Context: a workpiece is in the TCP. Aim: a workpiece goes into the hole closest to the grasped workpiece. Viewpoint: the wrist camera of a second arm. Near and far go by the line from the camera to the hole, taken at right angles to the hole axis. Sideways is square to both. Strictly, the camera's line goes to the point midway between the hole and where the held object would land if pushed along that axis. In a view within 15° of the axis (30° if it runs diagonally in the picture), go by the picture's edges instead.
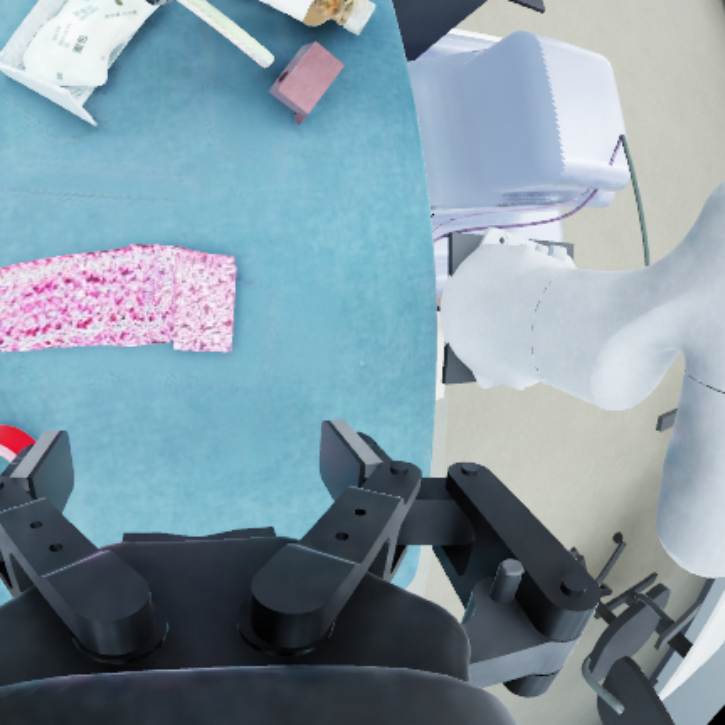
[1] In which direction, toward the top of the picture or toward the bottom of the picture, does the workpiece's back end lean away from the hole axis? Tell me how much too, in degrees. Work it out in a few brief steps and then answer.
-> Leading end at (269, 62)
50 mm back along its center line: (229, 29)
If it were straight, that would be at (226, 32)
The difference has a component of 3.6 px toward the top of the picture
At about 1.05 px/mm, that's 3.6 / 1.05 = 3.4 mm
Its back end leans asin(3.4 / 50) = 4° that way, so its leading end points toward the bottom of the picture
So: 4° up
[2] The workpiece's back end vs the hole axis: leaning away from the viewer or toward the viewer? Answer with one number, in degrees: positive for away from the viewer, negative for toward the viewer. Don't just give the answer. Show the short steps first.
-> If it were straight, the workpiece would be seen about 81° from end-on
It's seen about 75° from end-on
Its back end leans 81 - 75 = 6° toward the viewer, so its leading end points away from the viewer
So: -6
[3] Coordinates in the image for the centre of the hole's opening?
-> (282, 77)
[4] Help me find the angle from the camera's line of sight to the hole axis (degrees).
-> 78
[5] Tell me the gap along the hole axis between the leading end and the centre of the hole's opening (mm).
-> 17.4
